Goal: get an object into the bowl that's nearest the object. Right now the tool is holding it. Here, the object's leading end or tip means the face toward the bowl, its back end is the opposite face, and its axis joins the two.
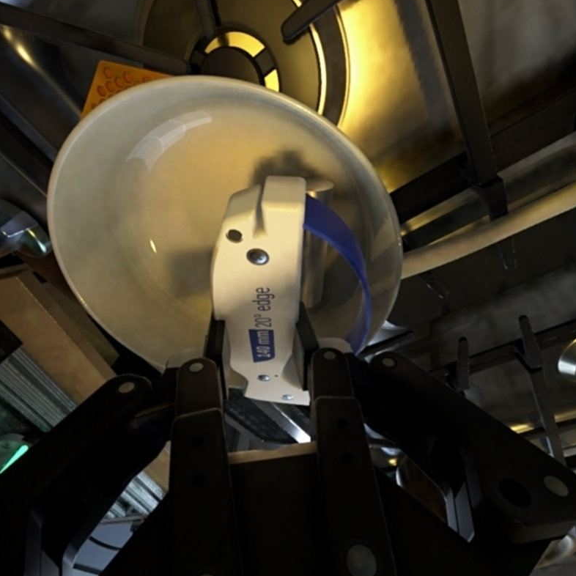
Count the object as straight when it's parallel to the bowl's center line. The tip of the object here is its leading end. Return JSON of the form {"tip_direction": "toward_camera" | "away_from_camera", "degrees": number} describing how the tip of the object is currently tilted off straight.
{"tip_direction": "toward_camera", "degrees": 14}
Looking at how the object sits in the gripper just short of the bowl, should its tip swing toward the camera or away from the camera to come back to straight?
Its tip should swing 14° away from the camera.
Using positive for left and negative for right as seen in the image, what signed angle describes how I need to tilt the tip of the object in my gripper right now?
-3°
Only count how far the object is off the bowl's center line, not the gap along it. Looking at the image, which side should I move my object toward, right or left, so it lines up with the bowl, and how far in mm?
Left, 33.8 mm
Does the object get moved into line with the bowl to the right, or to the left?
left
